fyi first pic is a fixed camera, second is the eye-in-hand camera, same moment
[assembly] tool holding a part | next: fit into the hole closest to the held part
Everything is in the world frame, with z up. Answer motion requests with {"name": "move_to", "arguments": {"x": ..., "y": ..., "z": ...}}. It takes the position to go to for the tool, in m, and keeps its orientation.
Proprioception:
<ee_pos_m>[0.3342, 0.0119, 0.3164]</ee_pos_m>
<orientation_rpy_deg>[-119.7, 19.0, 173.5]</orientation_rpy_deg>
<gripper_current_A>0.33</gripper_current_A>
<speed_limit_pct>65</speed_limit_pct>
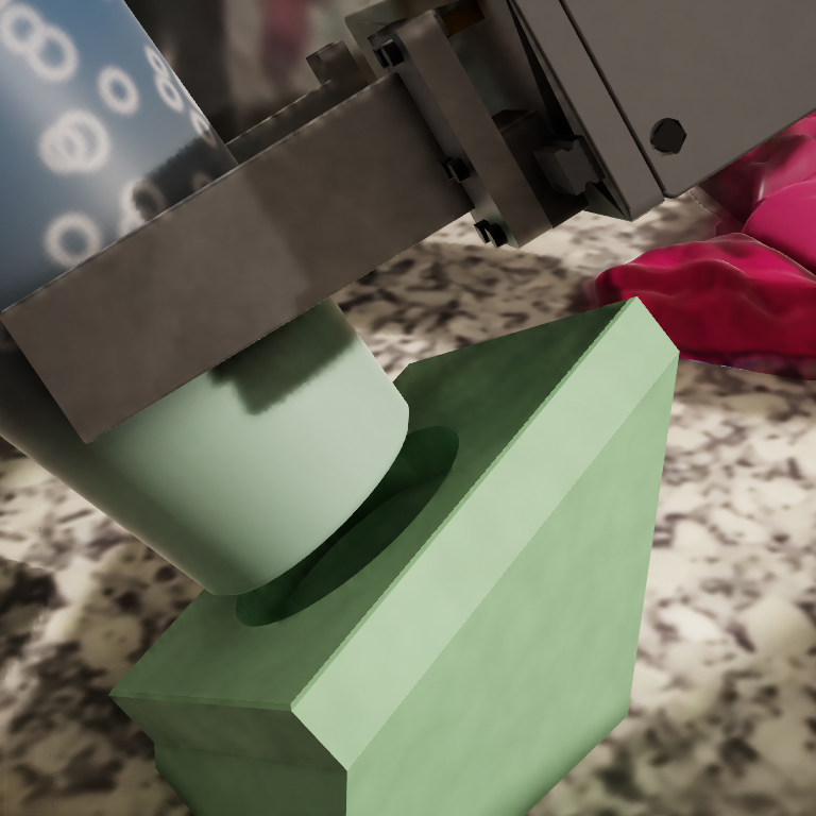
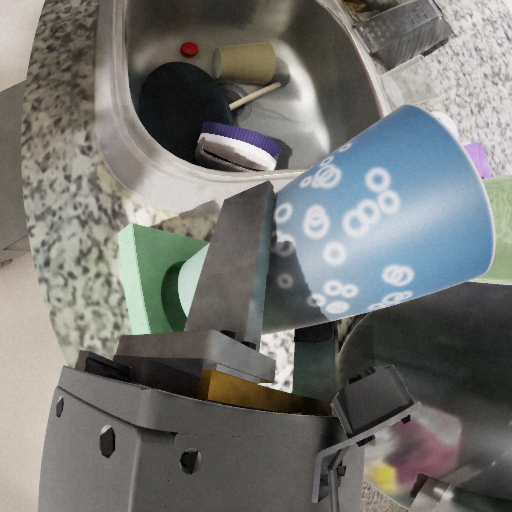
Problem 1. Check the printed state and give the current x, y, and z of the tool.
[0.3342, 0.0119, 0.3164]
